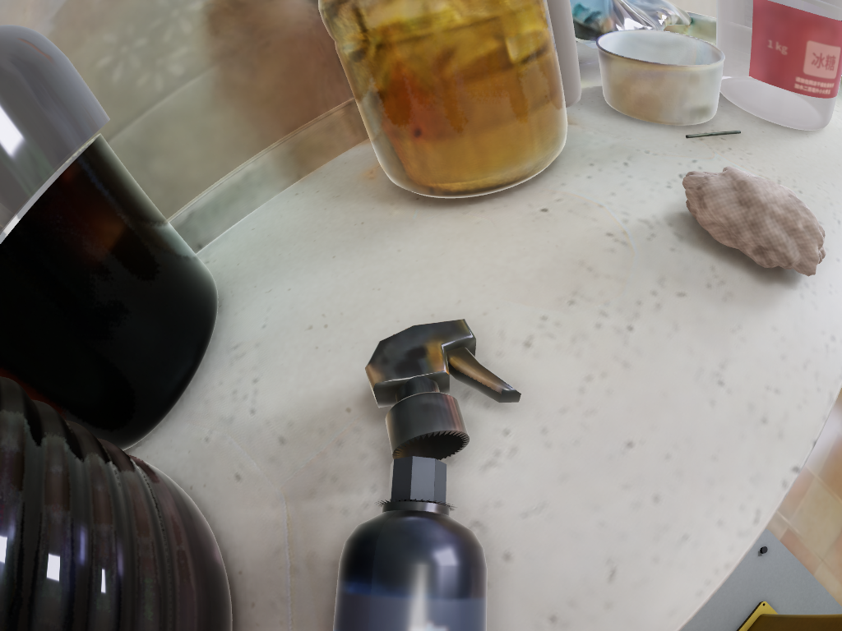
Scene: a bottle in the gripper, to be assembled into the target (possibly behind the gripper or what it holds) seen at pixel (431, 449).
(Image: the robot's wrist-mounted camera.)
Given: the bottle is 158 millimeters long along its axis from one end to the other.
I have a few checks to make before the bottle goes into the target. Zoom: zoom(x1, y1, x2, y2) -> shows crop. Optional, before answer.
zoom(320, 341, 610, 631)
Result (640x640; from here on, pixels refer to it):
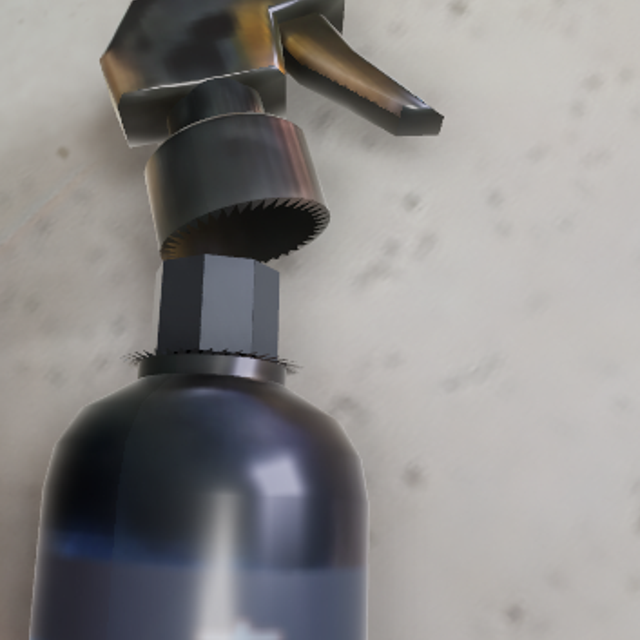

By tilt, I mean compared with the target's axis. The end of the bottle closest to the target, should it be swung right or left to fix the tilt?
It should be swung left.

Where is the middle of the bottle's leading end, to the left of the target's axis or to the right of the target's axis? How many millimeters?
left, 6.1 mm

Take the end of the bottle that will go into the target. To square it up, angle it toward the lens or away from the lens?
Away from the lens

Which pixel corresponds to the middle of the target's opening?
(246, 239)

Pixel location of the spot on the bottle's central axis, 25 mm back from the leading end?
(209, 419)

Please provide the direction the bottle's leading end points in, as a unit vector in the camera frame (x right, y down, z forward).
[0.04, -0.78, 0.62]

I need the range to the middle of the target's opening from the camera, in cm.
15.3 cm

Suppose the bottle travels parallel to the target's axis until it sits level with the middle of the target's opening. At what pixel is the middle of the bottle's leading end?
(210, 246)

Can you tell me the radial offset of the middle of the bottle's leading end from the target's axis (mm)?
6.1 mm
